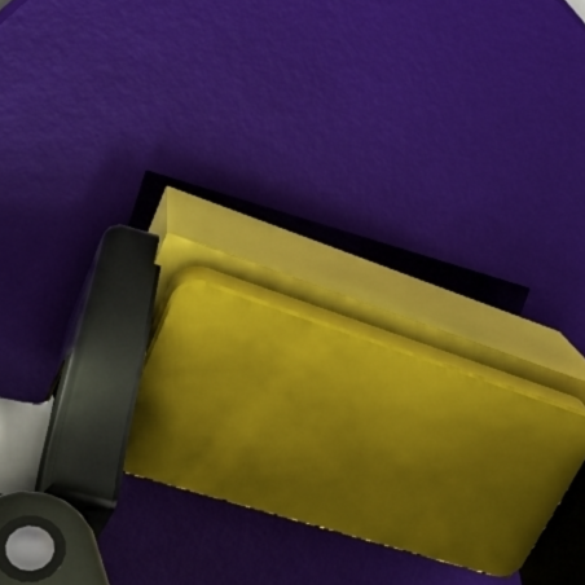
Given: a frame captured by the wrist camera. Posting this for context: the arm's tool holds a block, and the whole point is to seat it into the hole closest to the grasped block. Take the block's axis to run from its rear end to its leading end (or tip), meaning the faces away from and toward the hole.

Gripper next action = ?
Swing the block's rear end 9 deg to the right and 7 deg toward the top of the picture, pivoting on its leading end. Turn it 3 deg anticlockwise, as seen from its rear end. Then slide it straight in.
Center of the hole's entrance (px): [317, 338]
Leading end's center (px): [330, 356]
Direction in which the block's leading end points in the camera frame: [-0.14, -0.34, 0.93]
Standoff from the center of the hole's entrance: 7.4 mm
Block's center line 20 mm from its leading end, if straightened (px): [381, 407]
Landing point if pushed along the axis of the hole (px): [315, 341]
